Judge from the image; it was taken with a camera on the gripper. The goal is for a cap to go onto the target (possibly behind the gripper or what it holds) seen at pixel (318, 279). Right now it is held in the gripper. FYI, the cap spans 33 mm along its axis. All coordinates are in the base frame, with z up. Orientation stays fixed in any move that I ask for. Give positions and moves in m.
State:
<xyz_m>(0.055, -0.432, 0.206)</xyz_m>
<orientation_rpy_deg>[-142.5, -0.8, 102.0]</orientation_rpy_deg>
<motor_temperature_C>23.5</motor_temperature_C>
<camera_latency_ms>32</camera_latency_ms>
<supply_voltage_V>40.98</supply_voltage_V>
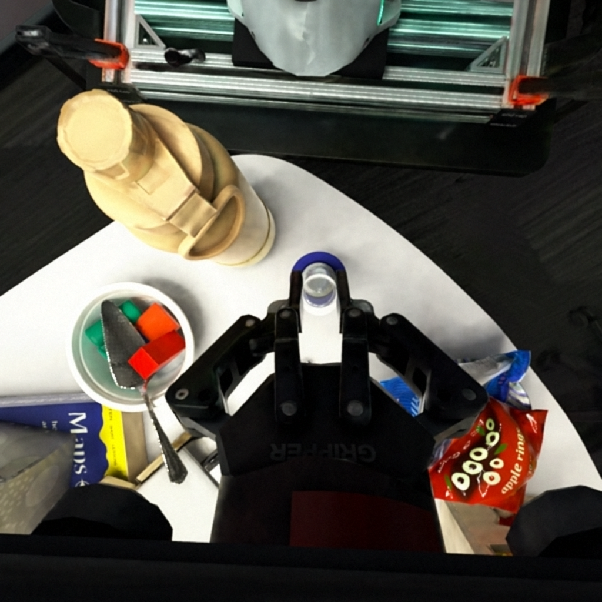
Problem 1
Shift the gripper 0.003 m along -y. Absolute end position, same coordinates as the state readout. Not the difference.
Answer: (0.055, -0.435, 0.206)
